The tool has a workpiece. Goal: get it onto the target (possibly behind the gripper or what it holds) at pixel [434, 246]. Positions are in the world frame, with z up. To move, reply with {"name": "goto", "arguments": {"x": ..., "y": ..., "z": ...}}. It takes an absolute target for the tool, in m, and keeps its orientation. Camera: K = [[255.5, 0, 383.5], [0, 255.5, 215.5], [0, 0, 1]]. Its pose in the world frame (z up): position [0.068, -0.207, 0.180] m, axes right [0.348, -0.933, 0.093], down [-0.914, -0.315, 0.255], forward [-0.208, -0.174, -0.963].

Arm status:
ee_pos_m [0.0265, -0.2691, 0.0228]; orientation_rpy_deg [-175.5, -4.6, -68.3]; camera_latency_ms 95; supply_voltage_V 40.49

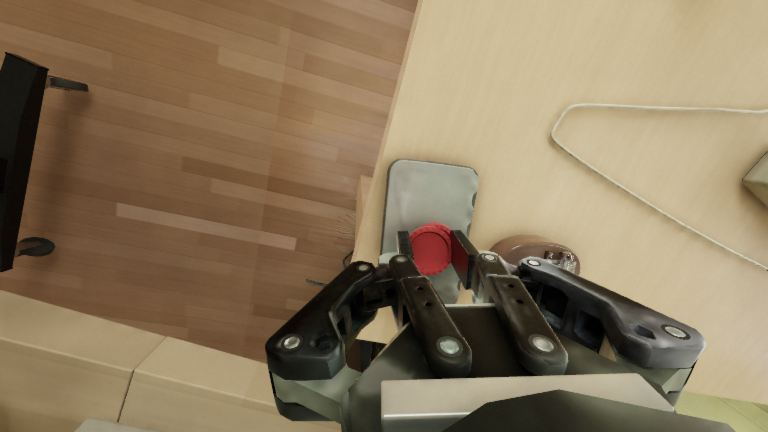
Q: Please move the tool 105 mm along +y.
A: {"name": "goto", "arguments": {"x": 0.0265, "y": -0.1641, "z": 0.0228}}
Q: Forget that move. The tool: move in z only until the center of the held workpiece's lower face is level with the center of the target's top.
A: {"name": "goto", "arguments": {"x": 0.0265, "y": -0.2691, "z": 0.0173}}
